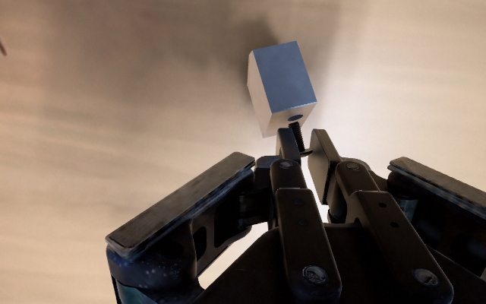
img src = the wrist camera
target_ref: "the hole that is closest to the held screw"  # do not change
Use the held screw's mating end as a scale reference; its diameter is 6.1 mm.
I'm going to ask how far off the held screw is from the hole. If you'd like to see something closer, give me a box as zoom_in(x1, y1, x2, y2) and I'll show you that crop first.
zoom_in(250, 100, 350, 200)
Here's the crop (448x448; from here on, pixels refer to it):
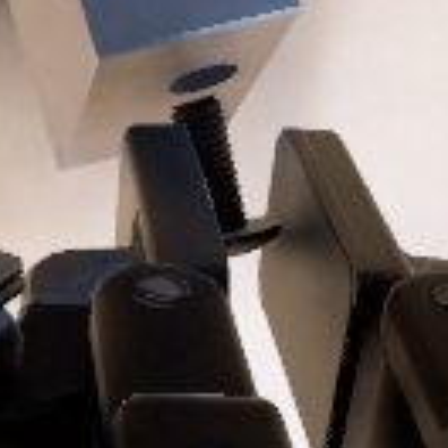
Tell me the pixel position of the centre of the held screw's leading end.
[193, 99]
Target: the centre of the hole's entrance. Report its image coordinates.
[203, 79]
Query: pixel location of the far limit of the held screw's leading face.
[194, 97]
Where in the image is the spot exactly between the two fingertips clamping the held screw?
[220, 203]
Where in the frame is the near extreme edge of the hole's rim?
[200, 68]
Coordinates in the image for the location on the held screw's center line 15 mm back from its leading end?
[221, 227]
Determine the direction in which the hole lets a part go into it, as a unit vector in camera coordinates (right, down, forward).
[-0.26, -0.94, 0.23]
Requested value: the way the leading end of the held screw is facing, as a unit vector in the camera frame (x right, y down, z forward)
[-0.23, -0.97, -0.10]
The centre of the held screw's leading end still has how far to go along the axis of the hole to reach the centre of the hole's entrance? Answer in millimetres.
3 mm
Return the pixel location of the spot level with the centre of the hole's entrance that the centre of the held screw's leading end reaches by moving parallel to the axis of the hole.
[185, 74]
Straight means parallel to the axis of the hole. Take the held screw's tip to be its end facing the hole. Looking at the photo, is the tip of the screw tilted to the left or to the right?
To the right.
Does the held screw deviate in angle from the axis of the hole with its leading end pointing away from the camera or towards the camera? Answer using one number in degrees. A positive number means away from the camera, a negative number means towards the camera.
-18
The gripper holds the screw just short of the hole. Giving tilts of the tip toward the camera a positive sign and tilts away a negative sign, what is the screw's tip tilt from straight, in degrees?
+18°
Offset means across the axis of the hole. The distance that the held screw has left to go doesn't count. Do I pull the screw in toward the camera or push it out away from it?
Push it out away from the camera, 4 mm.
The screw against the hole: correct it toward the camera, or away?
away
